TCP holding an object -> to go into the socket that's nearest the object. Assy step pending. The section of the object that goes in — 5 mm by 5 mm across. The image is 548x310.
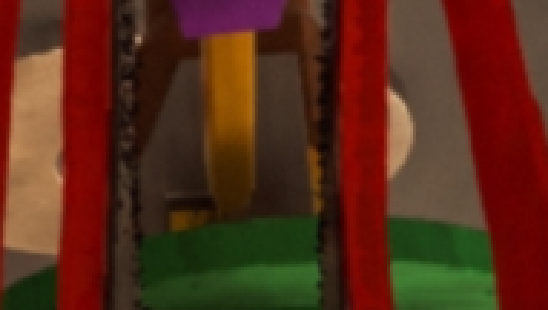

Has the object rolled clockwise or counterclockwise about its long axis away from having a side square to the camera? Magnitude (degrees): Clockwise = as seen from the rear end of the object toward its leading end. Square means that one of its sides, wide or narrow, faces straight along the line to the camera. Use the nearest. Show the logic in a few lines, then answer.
Across its leading end, its midline runs from (213, 196) to (247, 191)
Square to the camera, that would run from (213, 194) to (248, 193)
So it's rolled about 7° counterclockwise
So: Counterclockwise, 7°
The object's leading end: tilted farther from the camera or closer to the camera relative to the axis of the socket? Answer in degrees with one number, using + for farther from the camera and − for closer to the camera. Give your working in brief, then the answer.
If it were straight, the object would be seen about 22° from end-on
It's seen about 30° from end-on
Its rear end leans 30 - 22 = 8° farther from the camera, so its leading end points closer to the camera
So: -8
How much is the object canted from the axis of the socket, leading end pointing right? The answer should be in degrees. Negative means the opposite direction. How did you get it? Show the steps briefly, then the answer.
Leading end at (230, 193)
30 mm back along its center line: (227, 34)
If it were straight, that would be at (232, 70)
The difference has a component of 4.7 px left
At about 10.47 px/mm, that's 4.7 / 10.47 = 0.4 mm
Its rear end leans asin(0.4 / 30) = 1° that way, so its leading end points right
So: 1
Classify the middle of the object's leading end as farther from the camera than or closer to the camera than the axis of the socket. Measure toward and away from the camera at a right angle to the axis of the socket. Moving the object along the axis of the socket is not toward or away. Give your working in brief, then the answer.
Leading end at (230, 193), socket at (195, 219)
Gap along the axis ≈ 2.5 mm
Pushed straight in, it lands at (230, 202)
Its miss has a component of 17.1 px farther from the camera
Scale that way ≈ 8.58 px/mm
Offset = 17.1 / 8.58 = 2.0 mm
So: Farther
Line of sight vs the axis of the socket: 21°
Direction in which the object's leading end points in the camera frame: [0.01, 0.68, 0.74]
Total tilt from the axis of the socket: 8°
